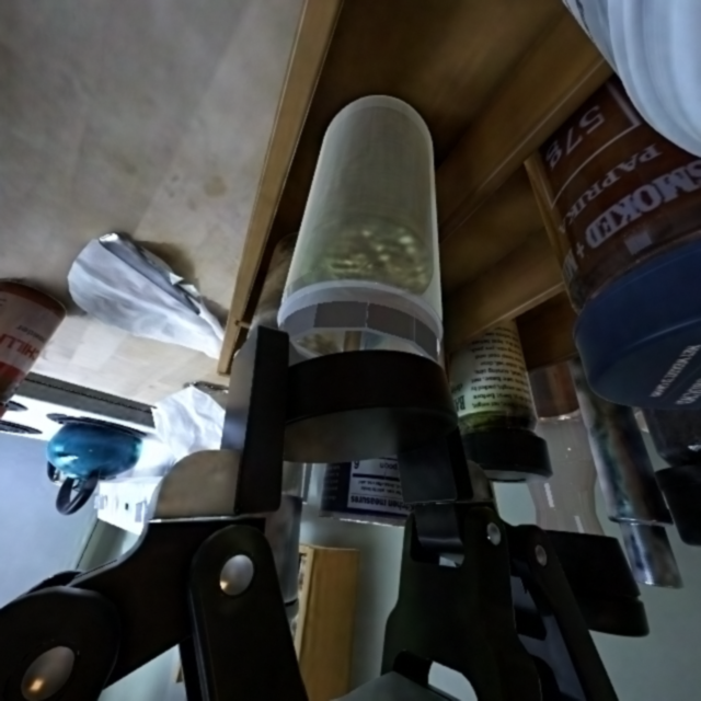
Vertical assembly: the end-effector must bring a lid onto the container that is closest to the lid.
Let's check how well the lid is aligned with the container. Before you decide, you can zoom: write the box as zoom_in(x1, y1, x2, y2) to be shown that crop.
zoom_in(240, 220, 530, 510)
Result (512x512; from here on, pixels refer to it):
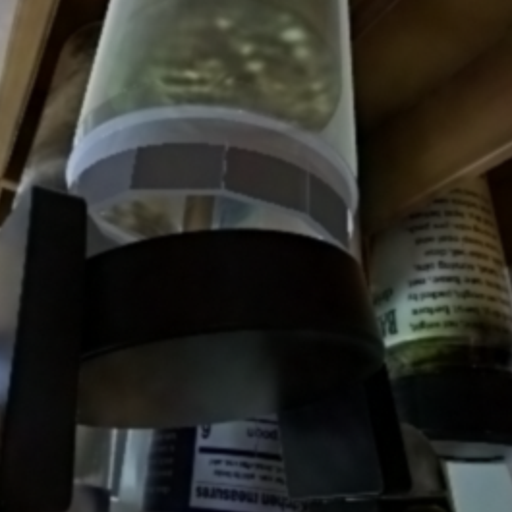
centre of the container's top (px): (202, 266)
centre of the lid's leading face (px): (199, 310)
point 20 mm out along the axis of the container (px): (188, 397)
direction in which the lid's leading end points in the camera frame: [-0.11, -0.85, 0.51]
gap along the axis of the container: 6.0 mm
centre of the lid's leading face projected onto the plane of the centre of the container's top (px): (203, 276)
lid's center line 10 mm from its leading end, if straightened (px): (192, 374)
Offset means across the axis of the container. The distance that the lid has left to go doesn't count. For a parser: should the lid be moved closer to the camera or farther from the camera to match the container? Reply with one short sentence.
It should be moved closer to the camera.
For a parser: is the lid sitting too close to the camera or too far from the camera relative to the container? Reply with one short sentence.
It is too far from the camera.
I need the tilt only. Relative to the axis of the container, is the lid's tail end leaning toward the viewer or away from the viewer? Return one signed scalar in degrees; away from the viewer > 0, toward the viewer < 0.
-3
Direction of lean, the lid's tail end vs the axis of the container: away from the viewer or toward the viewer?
toward
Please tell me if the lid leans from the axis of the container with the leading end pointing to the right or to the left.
left
